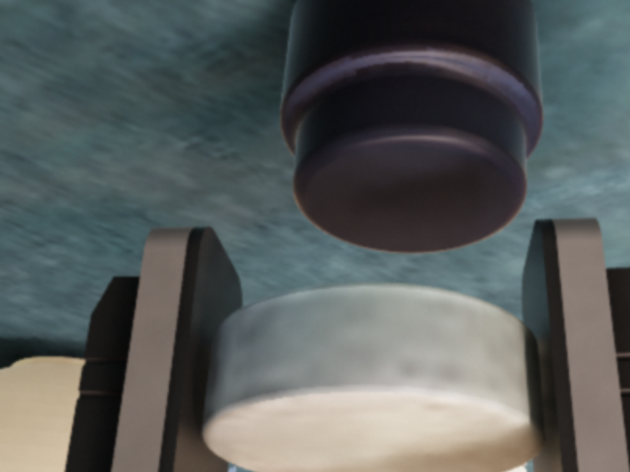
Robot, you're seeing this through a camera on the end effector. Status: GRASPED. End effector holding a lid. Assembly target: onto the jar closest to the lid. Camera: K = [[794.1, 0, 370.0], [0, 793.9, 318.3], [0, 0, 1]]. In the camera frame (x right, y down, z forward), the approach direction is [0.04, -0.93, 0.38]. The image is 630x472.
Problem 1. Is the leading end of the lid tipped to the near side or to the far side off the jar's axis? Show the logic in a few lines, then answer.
If it were straight, the lid would be seen about 70° from end-on
It's seen about 68° from end-on
Its tail end leans 70 - 68 = 2° to the near side, so its leading end points to the far side
Final answer: Far side
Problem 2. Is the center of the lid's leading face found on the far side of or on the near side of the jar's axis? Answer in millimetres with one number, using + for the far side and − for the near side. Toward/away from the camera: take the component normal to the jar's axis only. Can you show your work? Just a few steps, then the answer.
Leading end at (374, 353), jar at (408, 205)
Gap along the axis ≈ 26.4 mm
Pushed straight on, it lands at (382, 172)
Its miss has a component of 31.8 px to the near side
Scale that way ≈ 3.71 px/mm
Offset = 31.8 / 3.71 = 8.6 mm
Final answer: -8.6
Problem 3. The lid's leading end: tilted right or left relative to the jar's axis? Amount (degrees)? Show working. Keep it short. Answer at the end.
Leading end at (374, 353)
10 mm back along its center line: (373, 430)
If it were straight, that would be at (371, 431)
The difference has a component of 1.9 px right
At about 8.33 px/mm, that's 1.9 / 8.33 = 0.2 mm
Its tail end leans asin(0.2 / 10) = 1° that way, so its leading end points left
Final answer: 1 degree left
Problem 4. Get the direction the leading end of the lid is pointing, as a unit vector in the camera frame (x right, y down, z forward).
[0.02, -0.91, 0.42]
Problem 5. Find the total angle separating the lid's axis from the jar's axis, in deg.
3
